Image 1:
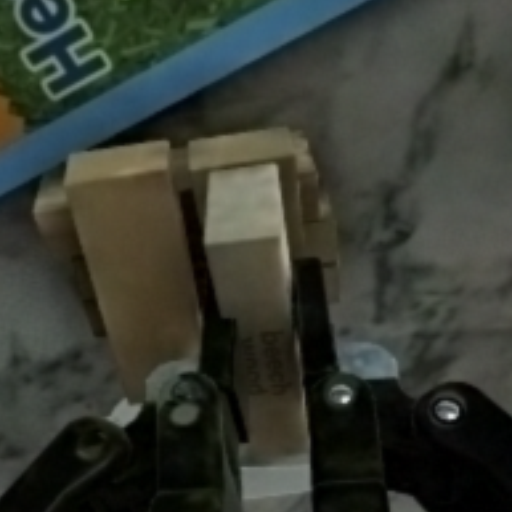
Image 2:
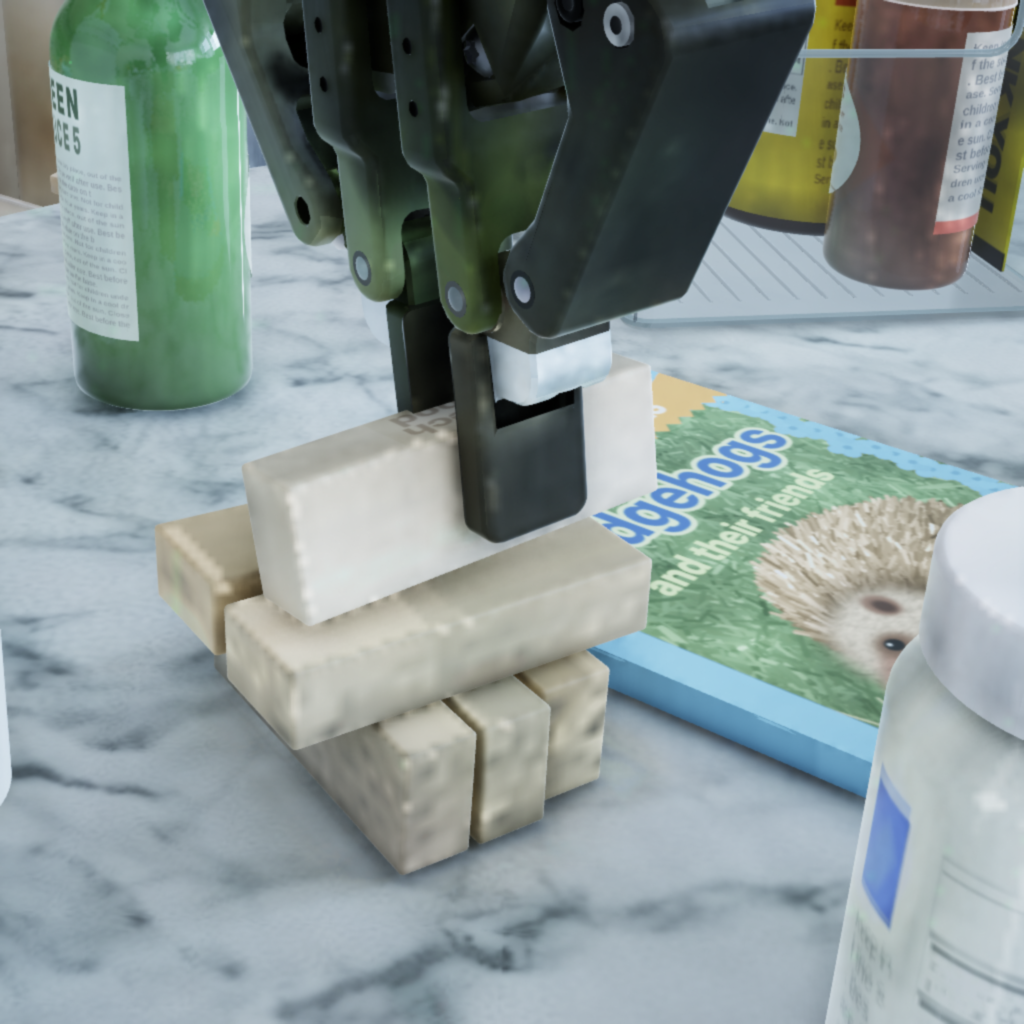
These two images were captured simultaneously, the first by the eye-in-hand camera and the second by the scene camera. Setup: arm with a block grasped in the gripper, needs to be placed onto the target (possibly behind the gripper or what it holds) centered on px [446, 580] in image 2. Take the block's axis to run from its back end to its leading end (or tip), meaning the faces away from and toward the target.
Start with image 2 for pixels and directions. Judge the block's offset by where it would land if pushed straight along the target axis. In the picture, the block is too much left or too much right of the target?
Too much right
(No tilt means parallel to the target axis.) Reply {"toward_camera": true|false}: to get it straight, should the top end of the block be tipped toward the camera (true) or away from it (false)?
{"toward_camera": true}
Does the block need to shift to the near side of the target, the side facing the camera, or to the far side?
near
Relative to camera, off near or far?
Far
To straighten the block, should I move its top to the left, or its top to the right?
Top to the right
